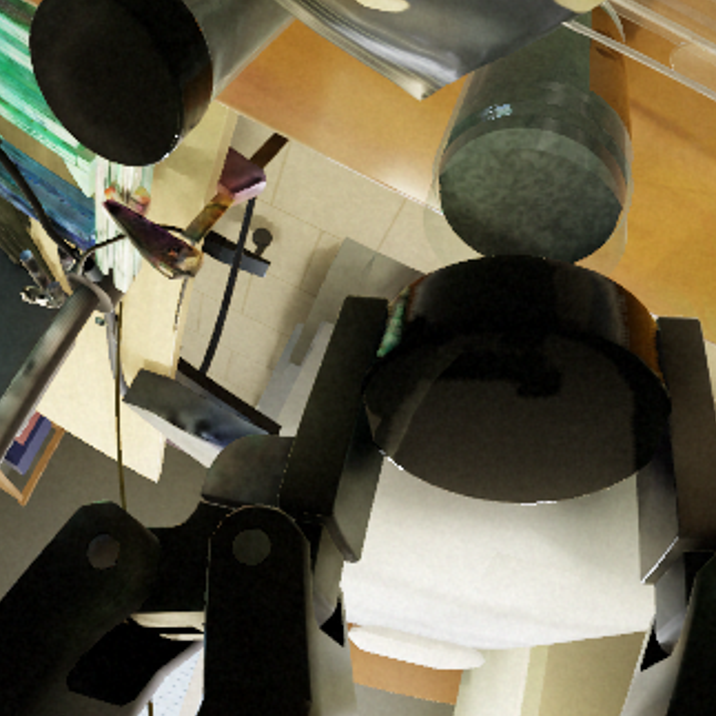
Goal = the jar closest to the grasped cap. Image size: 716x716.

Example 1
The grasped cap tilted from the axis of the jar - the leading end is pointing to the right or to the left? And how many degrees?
Left, 4 degrees
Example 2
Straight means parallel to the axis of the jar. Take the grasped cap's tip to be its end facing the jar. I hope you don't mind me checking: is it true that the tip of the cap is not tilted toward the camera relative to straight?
Yes
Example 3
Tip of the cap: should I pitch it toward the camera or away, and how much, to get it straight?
Toward, 6°
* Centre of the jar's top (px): (528, 205)
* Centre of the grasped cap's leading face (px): (518, 365)
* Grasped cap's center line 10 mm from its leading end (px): (514, 417)
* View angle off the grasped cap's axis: 49 degrees
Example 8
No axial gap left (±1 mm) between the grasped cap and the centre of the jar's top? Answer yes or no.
No
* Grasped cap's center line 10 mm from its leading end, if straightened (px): (509, 420)
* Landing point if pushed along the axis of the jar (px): (542, 206)
